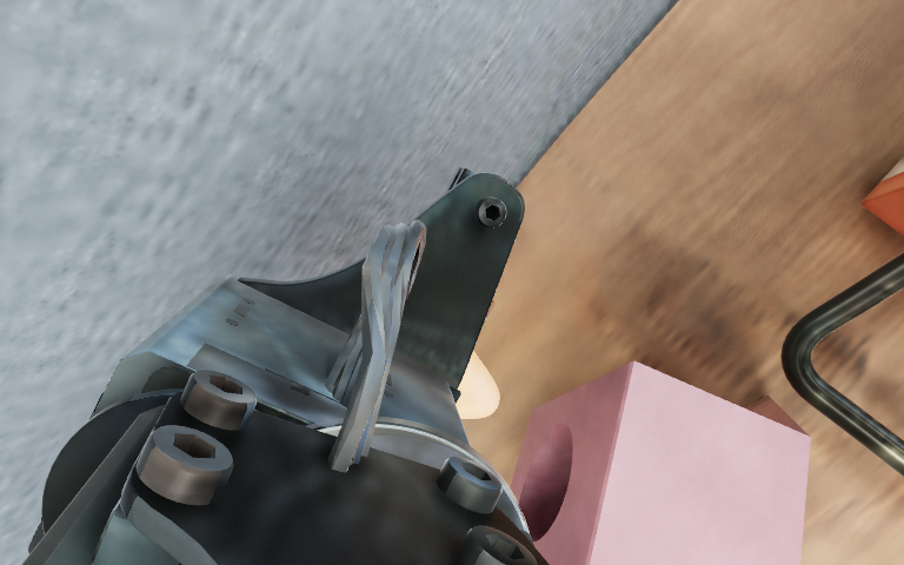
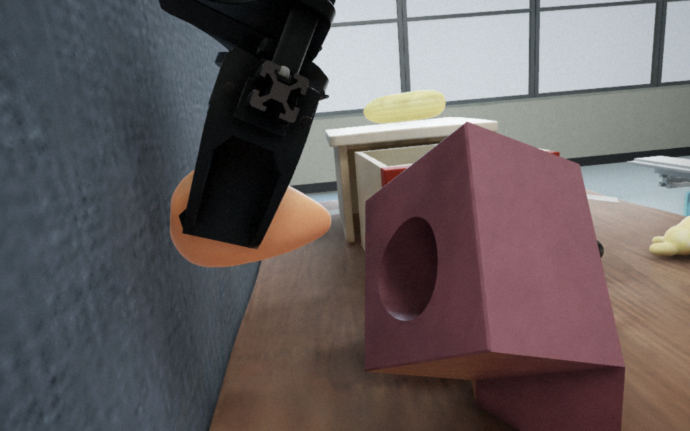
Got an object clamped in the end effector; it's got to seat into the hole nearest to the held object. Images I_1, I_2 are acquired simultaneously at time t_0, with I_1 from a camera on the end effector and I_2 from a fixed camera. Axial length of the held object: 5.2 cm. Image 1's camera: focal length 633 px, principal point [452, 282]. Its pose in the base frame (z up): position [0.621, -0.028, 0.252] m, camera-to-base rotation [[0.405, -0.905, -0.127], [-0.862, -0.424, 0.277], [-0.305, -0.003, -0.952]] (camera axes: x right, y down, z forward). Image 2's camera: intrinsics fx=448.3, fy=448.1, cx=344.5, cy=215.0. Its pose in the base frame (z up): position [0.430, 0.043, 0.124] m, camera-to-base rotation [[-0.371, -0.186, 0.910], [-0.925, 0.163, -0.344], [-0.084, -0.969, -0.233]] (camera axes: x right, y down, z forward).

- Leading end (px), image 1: [497, 407]
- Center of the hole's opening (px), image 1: [544, 482]
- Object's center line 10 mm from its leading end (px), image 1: [464, 389]
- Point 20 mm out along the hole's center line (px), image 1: [481, 457]
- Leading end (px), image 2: [330, 221]
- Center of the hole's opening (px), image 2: [405, 268]
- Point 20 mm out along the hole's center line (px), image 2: [354, 258]
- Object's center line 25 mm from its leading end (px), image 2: [259, 218]
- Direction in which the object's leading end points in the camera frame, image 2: [0.94, 0.04, 0.33]
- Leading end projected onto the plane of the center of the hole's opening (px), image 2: [388, 234]
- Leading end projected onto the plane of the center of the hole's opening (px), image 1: [577, 440]
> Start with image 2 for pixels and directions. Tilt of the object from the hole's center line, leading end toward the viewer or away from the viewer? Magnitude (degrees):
5° toward
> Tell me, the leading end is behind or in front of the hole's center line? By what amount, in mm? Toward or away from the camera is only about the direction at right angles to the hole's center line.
16.2 mm behind
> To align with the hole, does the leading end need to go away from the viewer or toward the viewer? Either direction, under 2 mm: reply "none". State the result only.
Toward
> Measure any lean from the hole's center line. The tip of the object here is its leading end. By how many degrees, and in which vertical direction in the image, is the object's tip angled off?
10° up
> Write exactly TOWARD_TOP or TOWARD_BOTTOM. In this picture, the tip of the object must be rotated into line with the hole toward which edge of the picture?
TOWARD_BOTTOM
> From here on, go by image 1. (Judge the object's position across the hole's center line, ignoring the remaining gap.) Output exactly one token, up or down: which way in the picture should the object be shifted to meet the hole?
down
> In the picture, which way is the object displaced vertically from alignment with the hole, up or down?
Up
